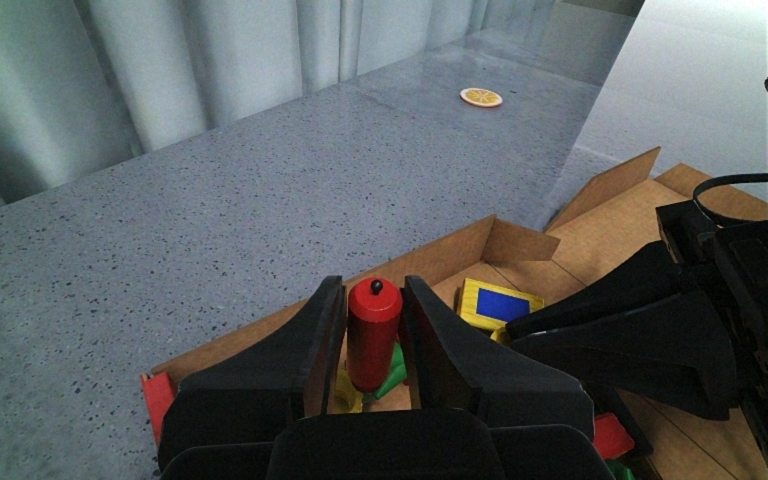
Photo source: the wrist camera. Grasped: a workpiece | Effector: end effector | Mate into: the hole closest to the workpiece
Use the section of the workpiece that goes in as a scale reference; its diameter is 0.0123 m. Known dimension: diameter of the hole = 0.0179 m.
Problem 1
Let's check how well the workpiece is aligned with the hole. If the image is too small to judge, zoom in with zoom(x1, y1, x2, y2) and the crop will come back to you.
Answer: zoom(280, 280, 470, 470)
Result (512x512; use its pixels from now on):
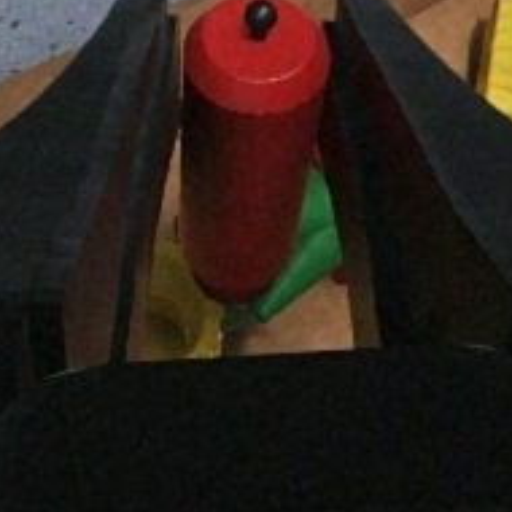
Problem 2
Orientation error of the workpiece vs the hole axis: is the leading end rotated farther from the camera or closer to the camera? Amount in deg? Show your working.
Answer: If it were straight, the workpiece would be seen about 26° from end-on
It's seen about 26° from end-on
Its top leans 26 - 26 = 0°
Answer: 0°
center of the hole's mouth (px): (146, 311)
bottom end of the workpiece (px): (233, 269)
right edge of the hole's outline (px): (207, 313)
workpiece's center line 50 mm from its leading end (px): (257, 52)
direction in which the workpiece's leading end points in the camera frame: [-0.08, 0.73, 0.68]
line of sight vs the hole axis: 24°
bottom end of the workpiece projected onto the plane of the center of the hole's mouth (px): (228, 317)
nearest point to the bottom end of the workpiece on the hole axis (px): (145, 262)
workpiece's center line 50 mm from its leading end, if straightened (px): (259, 54)
